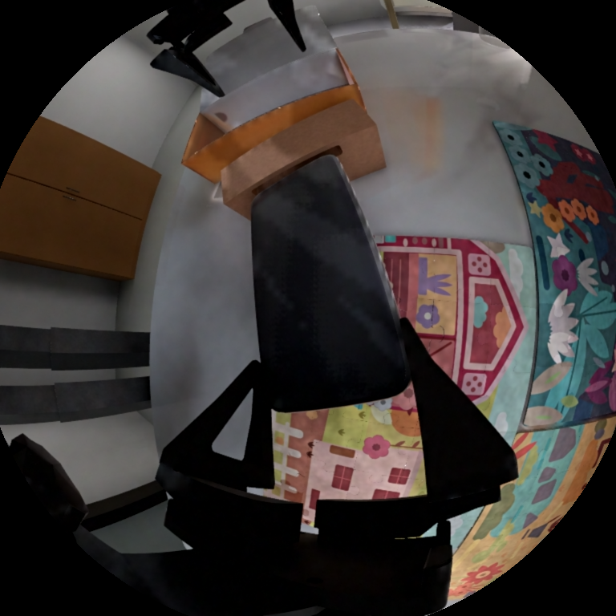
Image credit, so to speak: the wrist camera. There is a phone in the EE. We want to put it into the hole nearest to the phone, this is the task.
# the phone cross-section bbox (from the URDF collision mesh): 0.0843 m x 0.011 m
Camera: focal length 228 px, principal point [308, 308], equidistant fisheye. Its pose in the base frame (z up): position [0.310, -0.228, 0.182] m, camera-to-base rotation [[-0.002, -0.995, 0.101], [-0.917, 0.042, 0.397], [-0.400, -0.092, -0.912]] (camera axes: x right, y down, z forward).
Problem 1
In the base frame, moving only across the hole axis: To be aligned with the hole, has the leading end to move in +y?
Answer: no

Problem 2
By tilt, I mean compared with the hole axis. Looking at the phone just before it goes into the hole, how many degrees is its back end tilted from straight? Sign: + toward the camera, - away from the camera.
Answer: +9°

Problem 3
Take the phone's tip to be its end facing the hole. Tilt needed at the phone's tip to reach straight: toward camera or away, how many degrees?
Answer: Toward, 9°

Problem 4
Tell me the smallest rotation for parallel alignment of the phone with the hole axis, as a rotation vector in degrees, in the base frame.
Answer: [3, -10, 2]

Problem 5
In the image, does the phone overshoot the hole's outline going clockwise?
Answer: No.

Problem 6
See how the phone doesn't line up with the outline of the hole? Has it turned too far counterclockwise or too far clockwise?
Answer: counterclockwise

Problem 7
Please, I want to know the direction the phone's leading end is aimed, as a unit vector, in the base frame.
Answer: [0.95, 0.25, -0.17]

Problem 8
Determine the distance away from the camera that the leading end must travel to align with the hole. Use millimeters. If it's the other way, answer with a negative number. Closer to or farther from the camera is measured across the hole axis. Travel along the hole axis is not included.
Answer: -3.7

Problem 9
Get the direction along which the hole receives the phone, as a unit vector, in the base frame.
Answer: [0.96, 0.28, 0.00]

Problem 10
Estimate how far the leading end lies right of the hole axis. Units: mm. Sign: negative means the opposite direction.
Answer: -4.7

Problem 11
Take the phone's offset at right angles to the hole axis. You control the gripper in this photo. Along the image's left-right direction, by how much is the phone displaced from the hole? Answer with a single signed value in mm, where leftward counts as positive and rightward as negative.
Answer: +4.7 mm

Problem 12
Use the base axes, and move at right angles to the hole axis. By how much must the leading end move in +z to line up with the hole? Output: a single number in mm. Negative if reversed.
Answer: 2.4
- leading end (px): [291, 177]
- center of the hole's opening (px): [295, 170]
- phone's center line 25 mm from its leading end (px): [295, 195]
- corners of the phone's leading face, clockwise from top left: [255, 195], [326, 153], [331, 161], [262, 201]
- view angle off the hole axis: 44°
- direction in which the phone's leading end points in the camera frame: [-0.16, -0.92, 0.35]
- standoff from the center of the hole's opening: 3.0 mm
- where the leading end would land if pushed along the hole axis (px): [291, 175]
